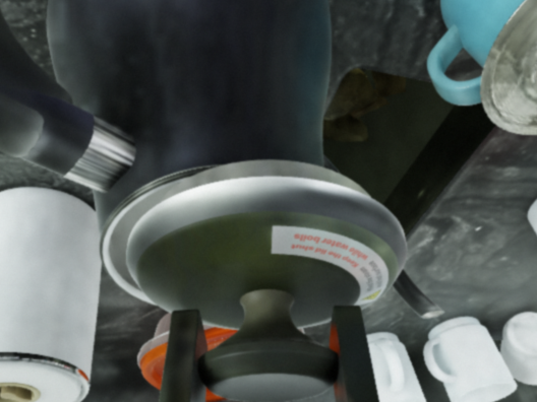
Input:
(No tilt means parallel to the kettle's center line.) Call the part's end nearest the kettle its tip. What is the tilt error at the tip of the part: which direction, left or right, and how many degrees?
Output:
Right, 8°

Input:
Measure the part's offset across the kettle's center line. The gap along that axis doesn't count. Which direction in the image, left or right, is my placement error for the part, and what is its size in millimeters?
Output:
Right, 15.9 mm

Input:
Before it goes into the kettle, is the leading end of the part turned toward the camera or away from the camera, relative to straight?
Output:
toward

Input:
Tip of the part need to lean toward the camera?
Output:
No

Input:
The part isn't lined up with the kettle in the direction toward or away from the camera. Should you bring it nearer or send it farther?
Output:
Farther

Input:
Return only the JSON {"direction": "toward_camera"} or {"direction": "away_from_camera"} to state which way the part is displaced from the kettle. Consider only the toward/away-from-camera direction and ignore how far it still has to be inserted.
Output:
{"direction": "toward_camera"}

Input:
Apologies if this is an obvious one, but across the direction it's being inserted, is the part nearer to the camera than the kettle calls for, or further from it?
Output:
nearer
